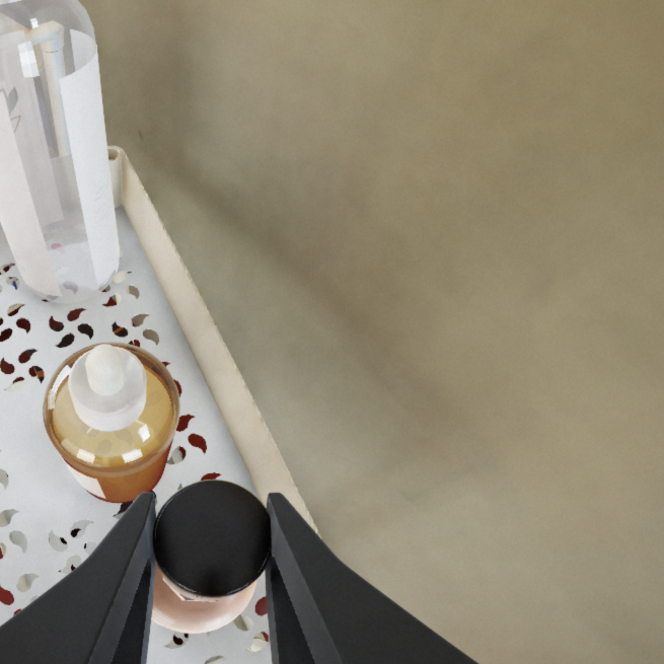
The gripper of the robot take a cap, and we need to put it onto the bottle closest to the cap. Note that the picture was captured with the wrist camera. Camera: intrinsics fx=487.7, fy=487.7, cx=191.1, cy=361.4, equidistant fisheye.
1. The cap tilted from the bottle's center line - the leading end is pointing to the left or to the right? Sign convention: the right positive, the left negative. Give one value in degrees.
6
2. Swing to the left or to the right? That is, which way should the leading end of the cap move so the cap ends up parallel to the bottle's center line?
left
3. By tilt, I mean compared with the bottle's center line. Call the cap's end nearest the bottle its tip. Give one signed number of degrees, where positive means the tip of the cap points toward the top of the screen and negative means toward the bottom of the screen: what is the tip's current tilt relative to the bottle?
-2
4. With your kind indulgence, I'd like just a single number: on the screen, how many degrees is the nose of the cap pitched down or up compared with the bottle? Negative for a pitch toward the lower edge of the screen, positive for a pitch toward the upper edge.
-2°
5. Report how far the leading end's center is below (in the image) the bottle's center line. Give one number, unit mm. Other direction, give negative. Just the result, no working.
-3.0
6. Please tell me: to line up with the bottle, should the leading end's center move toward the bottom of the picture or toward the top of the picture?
down
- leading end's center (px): (208, 549)
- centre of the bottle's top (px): (203, 563)
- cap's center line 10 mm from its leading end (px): (208, 544)
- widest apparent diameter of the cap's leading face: 106 px
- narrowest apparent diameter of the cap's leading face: 101 px
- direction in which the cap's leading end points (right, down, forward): [0.02, 0.49, 0.87]
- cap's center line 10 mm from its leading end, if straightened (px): (212, 545)
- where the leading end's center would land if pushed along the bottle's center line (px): (205, 552)
